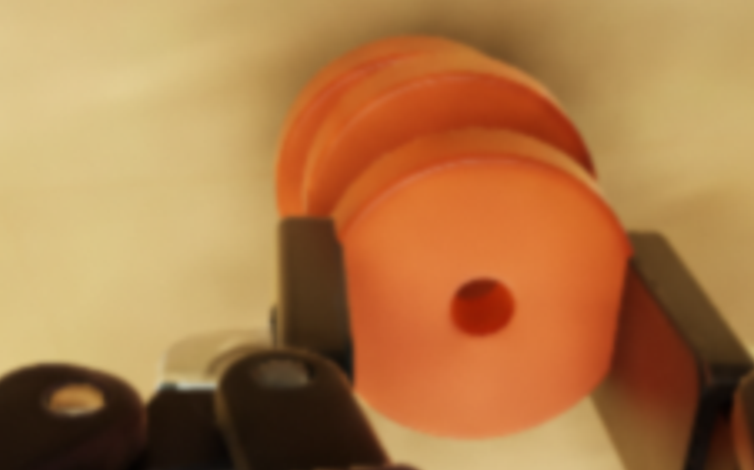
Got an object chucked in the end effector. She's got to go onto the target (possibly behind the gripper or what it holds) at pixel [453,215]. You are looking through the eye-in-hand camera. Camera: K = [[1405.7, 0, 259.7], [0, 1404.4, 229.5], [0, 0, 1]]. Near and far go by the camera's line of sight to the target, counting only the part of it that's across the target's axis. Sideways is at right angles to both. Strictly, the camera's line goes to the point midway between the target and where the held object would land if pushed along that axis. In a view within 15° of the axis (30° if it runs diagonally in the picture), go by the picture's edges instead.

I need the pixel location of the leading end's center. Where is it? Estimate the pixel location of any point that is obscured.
(467, 268)
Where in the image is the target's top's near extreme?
(405, 81)
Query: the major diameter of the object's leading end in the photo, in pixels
305 px
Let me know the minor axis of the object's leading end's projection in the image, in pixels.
271 px
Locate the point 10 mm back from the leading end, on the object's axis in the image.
(479, 304)
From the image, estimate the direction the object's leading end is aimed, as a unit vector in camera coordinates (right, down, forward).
[0.00, -0.39, 0.92]
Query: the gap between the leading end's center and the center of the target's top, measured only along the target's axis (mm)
6.5 mm
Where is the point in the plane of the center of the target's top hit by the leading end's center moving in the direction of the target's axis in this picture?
(460, 247)
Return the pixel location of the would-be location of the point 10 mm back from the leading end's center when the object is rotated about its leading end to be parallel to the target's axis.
(480, 303)
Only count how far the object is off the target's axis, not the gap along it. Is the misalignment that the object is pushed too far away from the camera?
Yes
